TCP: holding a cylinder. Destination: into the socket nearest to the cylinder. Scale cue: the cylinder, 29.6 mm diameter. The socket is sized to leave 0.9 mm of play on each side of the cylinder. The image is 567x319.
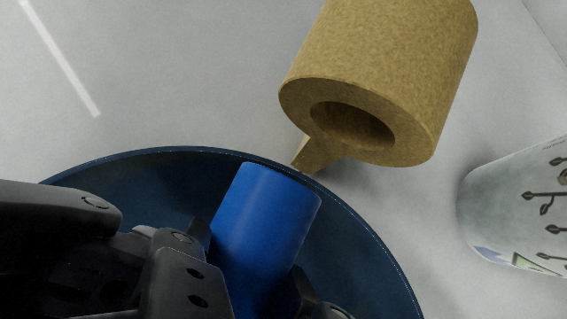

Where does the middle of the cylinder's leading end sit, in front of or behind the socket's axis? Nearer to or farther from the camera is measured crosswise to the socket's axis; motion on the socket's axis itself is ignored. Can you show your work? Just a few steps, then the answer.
Leading end at (282, 182), socket at (351, 127)
Gap along the axis ≈ 27.7 mm
Pushed straight in, it lands at (315, 113)
Its miss has a component of 2.1 px away from the viewer
Scale that way ≈ 1.18 px/mm
Offset = 2.1 / 1.18 = 1.8 mm
=> behind

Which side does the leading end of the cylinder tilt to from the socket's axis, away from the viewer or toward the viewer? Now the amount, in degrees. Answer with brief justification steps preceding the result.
If it were straight, the cylinder would be seen about 77° from end-on
It's seen about 81° from end-on
Its rear end leans 81 - 77 = 4° away from the viewer, so its leading end points toward the viewer
=> toward, 4°
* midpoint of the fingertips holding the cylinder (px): (234, 268)
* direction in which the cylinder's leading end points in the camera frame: [0.43, -0.88, 0.21]
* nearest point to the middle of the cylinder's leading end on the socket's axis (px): (319, 198)
